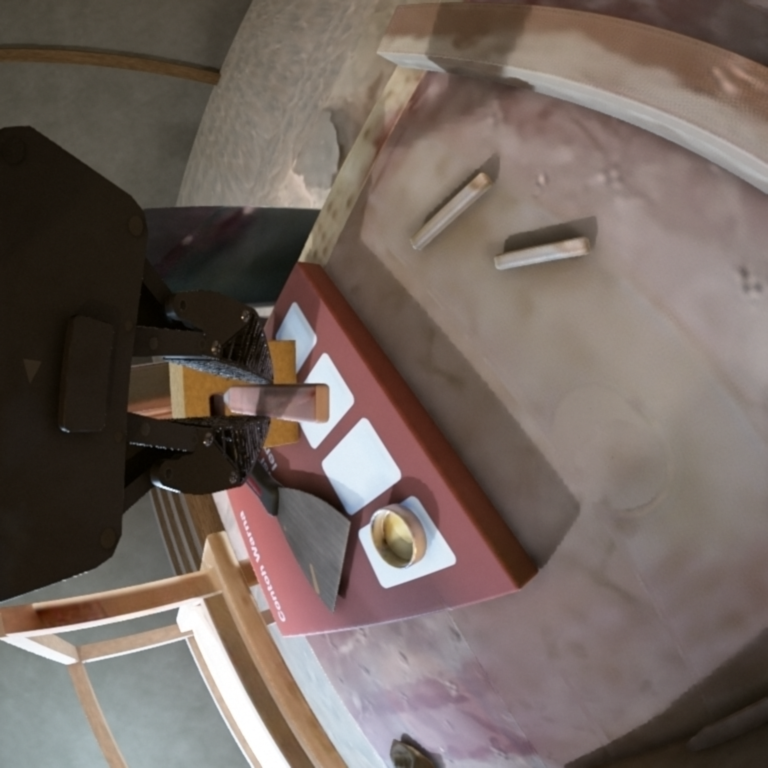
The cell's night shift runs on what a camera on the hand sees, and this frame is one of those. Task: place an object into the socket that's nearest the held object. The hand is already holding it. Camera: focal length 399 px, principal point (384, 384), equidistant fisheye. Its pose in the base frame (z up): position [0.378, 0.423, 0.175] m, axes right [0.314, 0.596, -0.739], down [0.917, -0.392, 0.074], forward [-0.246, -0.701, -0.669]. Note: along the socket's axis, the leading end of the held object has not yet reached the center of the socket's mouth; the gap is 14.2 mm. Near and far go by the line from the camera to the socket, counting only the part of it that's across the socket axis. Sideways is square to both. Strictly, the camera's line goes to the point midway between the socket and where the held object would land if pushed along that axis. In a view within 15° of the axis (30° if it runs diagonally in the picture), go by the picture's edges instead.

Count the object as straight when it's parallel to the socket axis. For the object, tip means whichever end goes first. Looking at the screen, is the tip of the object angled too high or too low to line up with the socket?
Too low
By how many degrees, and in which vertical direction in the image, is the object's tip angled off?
4° down
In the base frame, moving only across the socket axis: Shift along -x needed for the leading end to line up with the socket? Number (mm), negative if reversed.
-7.8
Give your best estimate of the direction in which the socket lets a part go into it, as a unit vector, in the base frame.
[-0.46, -0.89, 0.00]
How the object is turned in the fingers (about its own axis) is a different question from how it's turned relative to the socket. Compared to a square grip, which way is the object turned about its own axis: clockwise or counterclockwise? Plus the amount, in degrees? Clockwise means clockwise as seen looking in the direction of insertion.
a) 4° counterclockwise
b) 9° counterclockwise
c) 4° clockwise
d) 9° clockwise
a
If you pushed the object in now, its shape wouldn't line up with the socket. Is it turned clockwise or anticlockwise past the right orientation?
It's turned clockwise past it.
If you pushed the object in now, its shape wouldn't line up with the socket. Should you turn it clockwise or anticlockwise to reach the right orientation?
Turn it anticlockwise.
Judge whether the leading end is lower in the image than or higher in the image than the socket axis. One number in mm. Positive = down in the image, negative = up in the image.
-8.4
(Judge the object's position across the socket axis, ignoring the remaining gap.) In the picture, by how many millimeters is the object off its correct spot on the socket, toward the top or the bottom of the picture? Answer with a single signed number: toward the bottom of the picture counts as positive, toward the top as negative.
-8.4 mm
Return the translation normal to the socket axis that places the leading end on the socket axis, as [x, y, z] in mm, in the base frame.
[7.8, -4.1, 0.9]
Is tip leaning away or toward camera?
away
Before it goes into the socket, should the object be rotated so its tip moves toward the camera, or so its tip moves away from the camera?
It should be rotated so its tip moves toward the camera.
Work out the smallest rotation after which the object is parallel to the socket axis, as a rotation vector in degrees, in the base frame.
[0, 0, -5]
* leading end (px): (224, 397)
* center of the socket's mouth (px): (217, 408)
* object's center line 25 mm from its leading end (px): (237, 398)
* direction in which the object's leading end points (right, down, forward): [-0.67, 0.01, 0.74]
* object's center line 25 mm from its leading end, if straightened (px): (238, 402)
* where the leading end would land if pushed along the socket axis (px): (217, 395)
